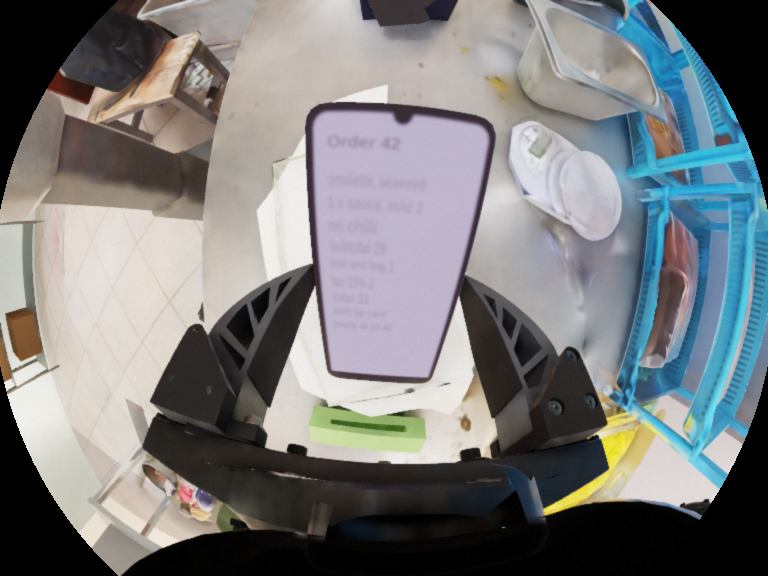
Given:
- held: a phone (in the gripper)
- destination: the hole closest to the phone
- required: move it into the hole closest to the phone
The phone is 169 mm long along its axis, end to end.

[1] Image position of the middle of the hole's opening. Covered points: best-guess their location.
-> (368, 425)
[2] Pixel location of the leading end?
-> (378, 379)
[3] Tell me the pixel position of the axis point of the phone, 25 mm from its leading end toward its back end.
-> (380, 358)
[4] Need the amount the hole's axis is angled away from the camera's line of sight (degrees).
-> 32
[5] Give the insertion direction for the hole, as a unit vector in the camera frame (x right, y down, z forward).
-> [-0.13, 0.87, 0.48]
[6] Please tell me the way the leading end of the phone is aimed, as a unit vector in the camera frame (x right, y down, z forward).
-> [-0.06, 0.79, 0.61]
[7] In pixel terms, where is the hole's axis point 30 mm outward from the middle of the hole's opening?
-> (372, 408)
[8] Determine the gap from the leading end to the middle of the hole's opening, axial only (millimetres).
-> 88
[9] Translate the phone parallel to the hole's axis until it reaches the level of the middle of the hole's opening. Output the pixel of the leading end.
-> (367, 437)
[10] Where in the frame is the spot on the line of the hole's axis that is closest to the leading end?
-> (379, 366)
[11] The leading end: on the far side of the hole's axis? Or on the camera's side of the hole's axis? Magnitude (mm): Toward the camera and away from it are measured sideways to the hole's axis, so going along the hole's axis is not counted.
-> 13 mm to the camera's side
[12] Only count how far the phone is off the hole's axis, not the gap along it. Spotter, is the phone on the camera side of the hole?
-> Yes
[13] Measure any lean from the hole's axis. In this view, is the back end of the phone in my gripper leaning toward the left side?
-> Yes
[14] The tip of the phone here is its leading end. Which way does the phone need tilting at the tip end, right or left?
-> Left
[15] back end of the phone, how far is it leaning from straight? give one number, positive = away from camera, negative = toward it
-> -9°
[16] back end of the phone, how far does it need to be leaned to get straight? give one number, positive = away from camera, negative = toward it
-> +9°
